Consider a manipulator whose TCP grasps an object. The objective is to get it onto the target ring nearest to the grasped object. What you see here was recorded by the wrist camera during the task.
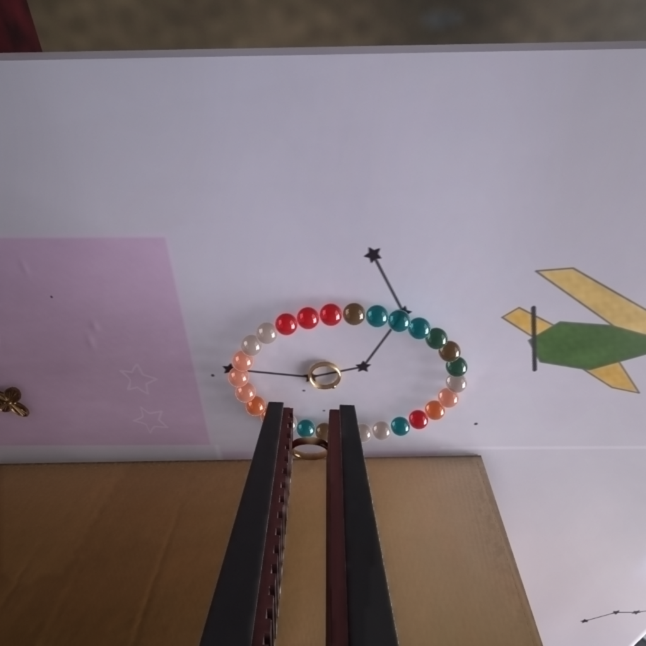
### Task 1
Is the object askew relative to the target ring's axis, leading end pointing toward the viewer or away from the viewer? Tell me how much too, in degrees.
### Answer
Toward, 15.7 deg

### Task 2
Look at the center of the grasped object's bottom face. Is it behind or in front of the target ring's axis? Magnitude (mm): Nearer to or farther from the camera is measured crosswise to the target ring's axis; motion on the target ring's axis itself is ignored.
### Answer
0 mm
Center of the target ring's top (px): [325, 378]
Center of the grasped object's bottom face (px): [308, 445]

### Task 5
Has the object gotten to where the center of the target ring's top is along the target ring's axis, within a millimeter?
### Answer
No
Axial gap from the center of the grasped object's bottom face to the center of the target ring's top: 33 mm
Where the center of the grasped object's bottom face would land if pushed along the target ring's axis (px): [311, 377]
